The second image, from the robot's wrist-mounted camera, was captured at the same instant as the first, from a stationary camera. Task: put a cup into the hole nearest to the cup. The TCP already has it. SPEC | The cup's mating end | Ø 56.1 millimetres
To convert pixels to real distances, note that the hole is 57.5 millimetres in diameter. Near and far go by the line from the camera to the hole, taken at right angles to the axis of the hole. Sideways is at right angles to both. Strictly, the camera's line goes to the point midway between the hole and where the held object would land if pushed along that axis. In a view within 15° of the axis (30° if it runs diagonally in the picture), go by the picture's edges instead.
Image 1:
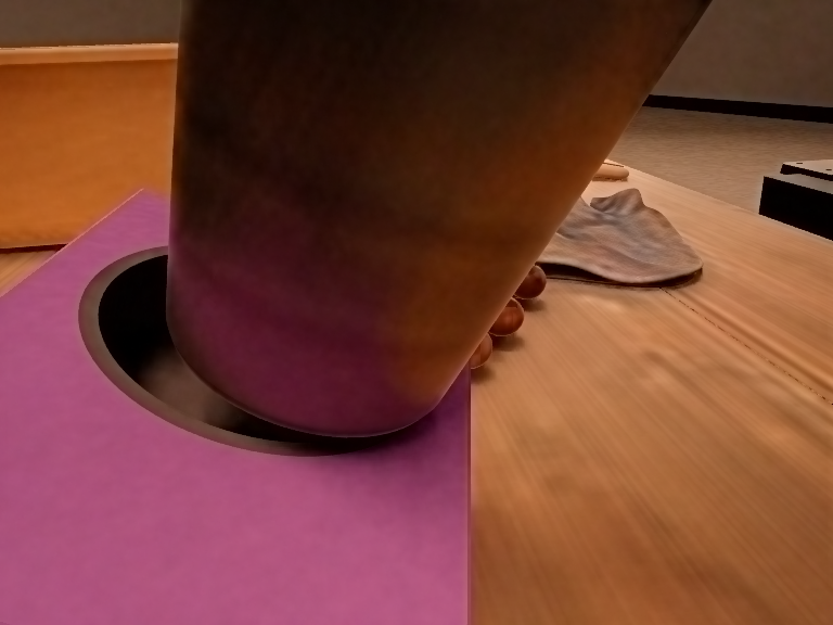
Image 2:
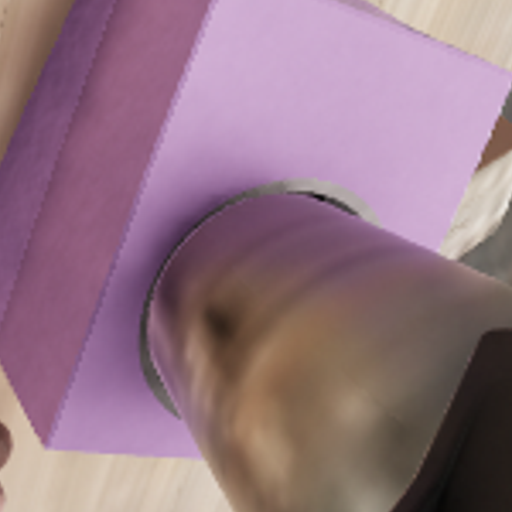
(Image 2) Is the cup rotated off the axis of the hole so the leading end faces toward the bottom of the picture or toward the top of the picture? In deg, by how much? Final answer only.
1° down
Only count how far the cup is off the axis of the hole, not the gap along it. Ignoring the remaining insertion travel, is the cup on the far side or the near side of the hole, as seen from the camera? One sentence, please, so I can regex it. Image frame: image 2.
It is on the near side.
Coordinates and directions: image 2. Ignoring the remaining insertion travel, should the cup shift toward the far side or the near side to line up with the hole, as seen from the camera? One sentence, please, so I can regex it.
It should shift toward the far side.
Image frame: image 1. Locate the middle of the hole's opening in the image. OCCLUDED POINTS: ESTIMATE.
(265, 333)
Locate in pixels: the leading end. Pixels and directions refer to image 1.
(310, 345)
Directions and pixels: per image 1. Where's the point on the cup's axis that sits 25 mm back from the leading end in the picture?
(351, 225)
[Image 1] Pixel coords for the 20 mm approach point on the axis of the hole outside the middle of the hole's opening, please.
(295, 241)
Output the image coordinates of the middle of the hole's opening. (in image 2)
(272, 312)
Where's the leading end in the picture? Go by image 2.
(253, 299)
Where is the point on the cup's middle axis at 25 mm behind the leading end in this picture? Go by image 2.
(316, 358)
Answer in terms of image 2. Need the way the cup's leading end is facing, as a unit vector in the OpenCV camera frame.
[-0.53, -0.34, 0.78]
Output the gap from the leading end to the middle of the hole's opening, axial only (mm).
3
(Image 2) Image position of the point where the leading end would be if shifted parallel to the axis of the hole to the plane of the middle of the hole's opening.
(246, 293)
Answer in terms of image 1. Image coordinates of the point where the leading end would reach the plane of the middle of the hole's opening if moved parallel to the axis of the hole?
(305, 358)
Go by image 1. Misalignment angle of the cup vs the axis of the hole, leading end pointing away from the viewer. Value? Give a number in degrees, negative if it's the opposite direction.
1
